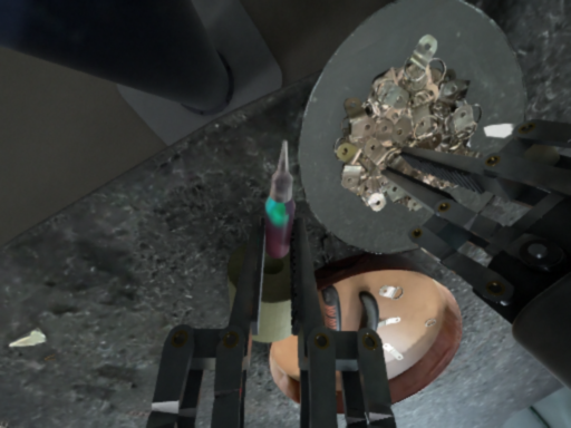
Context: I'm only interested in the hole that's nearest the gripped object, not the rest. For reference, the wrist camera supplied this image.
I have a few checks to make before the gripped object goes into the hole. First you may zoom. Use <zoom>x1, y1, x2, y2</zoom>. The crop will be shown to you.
<zoom>200, 150, 340, 290</zoom>
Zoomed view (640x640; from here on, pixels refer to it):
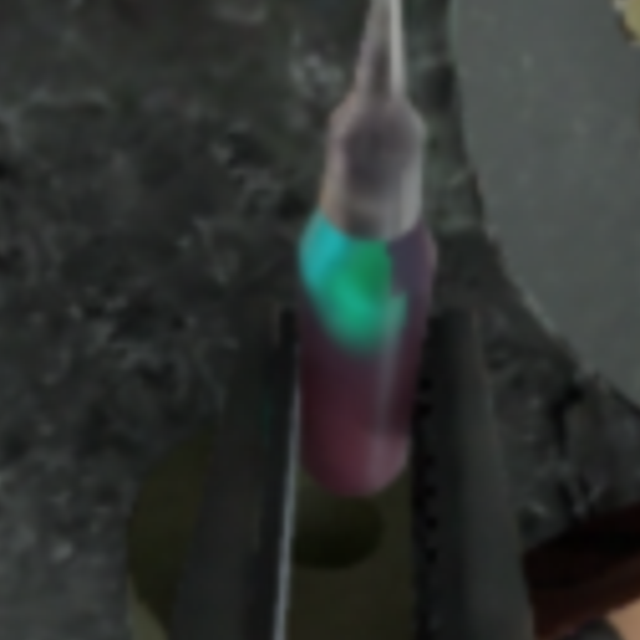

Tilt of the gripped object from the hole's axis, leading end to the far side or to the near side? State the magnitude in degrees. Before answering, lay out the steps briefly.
Leading end at (351,453)
50 mm back along its center line: (369,214)
If it were straight, that would be at (375,166)
The difference has a component of 39.6 px to the near side
At about 3.65 px/mm, that's 39.6 / 3.65 = 10.8 mm
Its tail end leans asin(10.8 / 50) = 12° that way, so its leading end points to the far side
=> far side, 12 deg

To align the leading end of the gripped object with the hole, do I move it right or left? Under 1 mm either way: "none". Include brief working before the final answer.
Leading end at (351,453), hole at (326,525)
Gap along the axis ≈ 18.3 mm
Pushed straight in, it lands at (344,535)
Its miss has a component of 19.0 px right
Scale that way ≈ 5.92 px/mm
Offset = 19.0 / 5.92 = 3.2 mm
=> left

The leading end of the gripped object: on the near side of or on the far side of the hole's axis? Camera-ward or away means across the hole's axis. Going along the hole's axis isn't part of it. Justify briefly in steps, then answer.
Leading end at (351,453), hole at (326,525)
Gap along the axis ≈ 18.3 mm
Pushed straight in, it lands at (344,535)
Its miss has a component of 9.0 px to the near side
Scale that way ≈ 4.43 px/mm
Offset = 9.0 / 4.43 = 2.0 mm
=> near side
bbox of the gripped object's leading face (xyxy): [297, 409, 405, 500]
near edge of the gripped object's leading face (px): (348,500)
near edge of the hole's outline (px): (322,570)
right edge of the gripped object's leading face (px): (405,456)
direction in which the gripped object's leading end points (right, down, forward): [-0.07, 0.70, 0.71]
